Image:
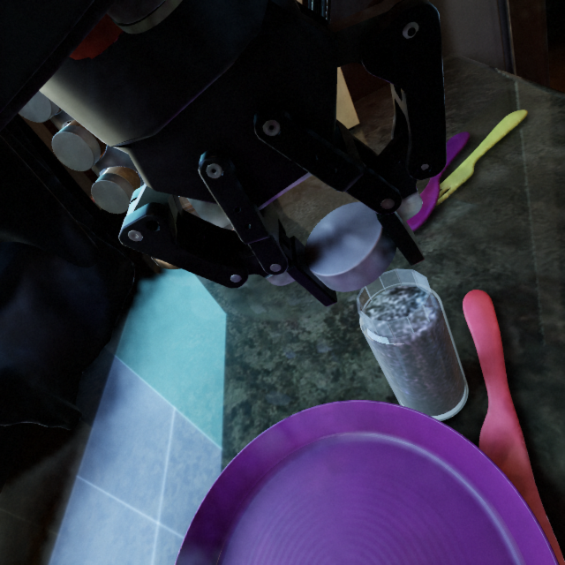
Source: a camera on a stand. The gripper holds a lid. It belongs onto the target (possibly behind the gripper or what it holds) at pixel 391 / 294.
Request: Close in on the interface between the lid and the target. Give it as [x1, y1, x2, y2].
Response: [320, 190, 500, 370]
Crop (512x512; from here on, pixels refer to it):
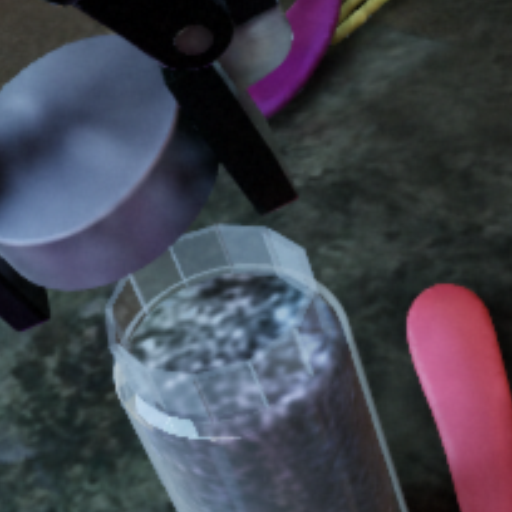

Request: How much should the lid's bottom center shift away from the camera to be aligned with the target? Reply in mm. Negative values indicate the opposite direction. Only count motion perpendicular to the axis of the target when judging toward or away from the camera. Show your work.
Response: Bottom at (104,184), target at (205,297)
Gap along the axis ≈ 21.3 mm
Pushed straight on, it lands at (142,268)
Its miss has a component of 50.4 px farther from the camera
Scale that way ≈ 3.78 px/mm
Offset = 50.4 / 3.78 = 13.3 mm
=> -13.3

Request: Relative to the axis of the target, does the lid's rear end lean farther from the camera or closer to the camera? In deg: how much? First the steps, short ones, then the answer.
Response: Bottom at (104,184)
10 mm back along its center line: (76,151)
If it were straight, that would be at (85,141)
The difference has a component of 4.5 px closer to the camera
At about 3.36 px/mm, that's 4.5 / 3.36 = 1.3 mm
Its rear end leans asin(1.3 / 10) = 7° that way, so its bottom points farther from the camera
=> 7° closer

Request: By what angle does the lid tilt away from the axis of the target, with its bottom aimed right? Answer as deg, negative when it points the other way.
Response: 12
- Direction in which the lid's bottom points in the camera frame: [0.60, 0.51, 0.62]
